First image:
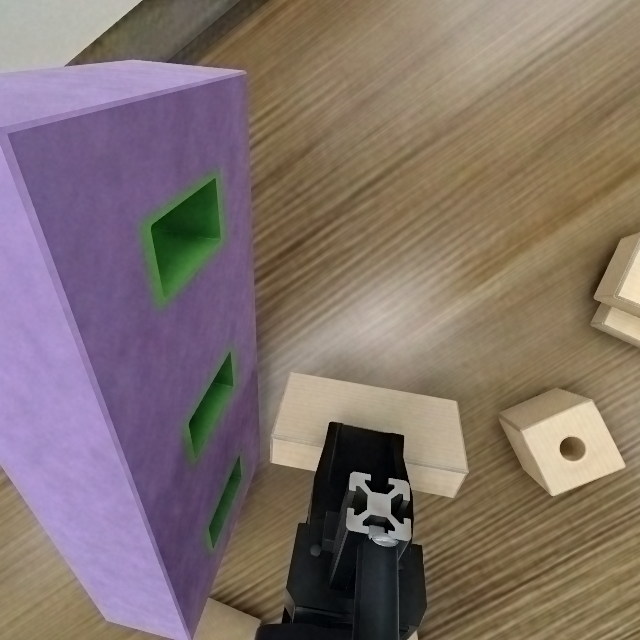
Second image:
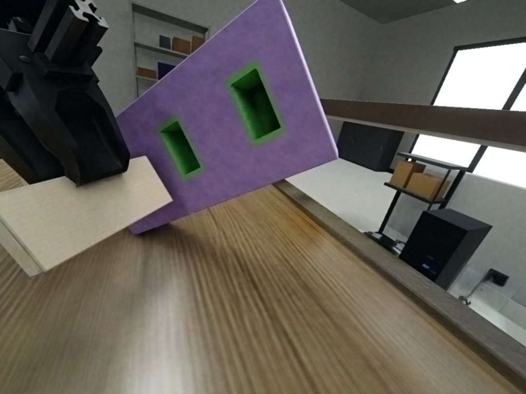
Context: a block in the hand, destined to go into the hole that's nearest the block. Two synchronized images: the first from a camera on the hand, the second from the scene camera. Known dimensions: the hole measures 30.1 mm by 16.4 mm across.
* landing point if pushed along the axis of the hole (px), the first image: (231, 405)
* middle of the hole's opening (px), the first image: (214, 402)
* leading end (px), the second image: (152, 182)
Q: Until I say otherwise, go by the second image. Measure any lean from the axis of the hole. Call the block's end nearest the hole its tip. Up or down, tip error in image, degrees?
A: Up 3°
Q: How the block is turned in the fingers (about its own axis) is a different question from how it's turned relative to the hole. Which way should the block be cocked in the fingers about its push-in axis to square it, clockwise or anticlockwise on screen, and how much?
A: anticlockwise, 2°
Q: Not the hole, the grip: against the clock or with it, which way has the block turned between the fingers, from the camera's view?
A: with
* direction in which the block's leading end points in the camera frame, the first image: [-0.98, -0.17, 0.05]
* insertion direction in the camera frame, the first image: [-0.98, -0.17, 0.12]
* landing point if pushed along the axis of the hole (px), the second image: (173, 175)
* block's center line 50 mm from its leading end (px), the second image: (47, 225)
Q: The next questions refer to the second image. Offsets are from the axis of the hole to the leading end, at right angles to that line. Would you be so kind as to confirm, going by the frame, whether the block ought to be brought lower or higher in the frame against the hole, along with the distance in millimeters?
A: Higher, 14.7 mm
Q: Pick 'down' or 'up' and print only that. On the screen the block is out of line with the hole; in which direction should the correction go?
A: up
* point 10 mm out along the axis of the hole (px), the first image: (245, 408)
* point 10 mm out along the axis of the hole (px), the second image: (168, 151)
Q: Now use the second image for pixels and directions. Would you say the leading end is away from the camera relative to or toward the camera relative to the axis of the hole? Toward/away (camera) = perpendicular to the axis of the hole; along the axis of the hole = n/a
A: away
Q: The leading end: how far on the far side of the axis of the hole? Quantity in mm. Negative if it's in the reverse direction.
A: 12.3
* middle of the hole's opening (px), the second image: (180, 149)
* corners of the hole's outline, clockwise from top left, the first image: (230, 350), (233, 386), (195, 460), (188, 422)
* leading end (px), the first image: (279, 415)
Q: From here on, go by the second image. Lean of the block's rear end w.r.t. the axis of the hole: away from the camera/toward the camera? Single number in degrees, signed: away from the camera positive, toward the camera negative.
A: 2
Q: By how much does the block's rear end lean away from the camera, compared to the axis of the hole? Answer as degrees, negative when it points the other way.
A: 2
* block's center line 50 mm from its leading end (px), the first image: (423, 441)
